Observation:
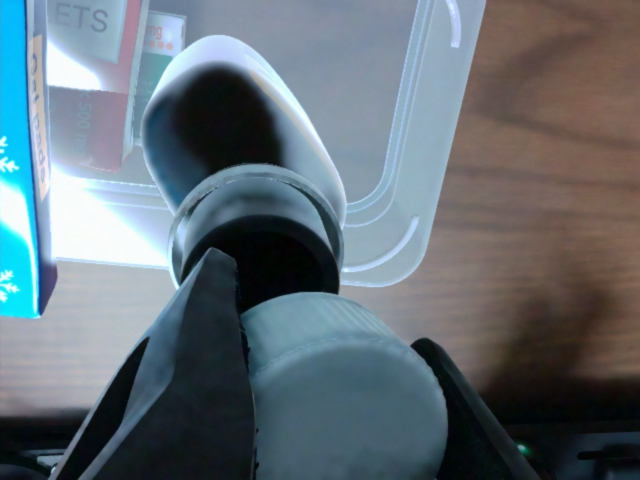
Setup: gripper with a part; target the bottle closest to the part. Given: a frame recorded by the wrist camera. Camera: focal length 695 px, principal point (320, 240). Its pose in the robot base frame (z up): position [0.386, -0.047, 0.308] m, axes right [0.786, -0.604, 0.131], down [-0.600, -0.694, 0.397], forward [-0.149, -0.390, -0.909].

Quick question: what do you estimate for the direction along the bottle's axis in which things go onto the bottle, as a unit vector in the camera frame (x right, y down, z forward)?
[-0.13, -0.40, 0.91]
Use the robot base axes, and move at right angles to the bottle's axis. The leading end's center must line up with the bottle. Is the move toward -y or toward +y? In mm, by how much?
7.1 mm +y
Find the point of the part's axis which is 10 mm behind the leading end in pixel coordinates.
(324, 440)
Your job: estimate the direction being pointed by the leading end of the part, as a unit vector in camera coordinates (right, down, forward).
[-0.34, -0.25, 0.91]
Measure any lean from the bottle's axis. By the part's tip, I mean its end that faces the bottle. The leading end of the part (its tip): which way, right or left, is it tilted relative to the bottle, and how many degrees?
Left, 13.1°
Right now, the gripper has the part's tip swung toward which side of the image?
Left
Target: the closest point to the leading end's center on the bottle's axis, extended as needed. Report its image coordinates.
(270, 363)
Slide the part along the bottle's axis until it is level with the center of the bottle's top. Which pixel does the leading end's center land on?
(285, 323)
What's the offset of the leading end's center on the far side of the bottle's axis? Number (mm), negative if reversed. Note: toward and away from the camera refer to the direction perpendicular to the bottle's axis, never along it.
6.5
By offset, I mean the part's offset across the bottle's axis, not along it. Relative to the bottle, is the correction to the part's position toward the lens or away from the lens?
Toward the lens
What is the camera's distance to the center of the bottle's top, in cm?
10.8 cm
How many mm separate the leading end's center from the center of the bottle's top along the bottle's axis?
20.3 mm
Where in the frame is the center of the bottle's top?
(261, 290)
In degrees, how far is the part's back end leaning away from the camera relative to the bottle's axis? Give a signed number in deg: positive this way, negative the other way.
-6.3
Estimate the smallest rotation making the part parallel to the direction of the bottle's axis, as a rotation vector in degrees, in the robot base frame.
[-2, -14, 0]
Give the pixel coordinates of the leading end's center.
(298, 401)
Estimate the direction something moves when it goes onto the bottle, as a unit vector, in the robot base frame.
[0.00, 0.00, -1.00]
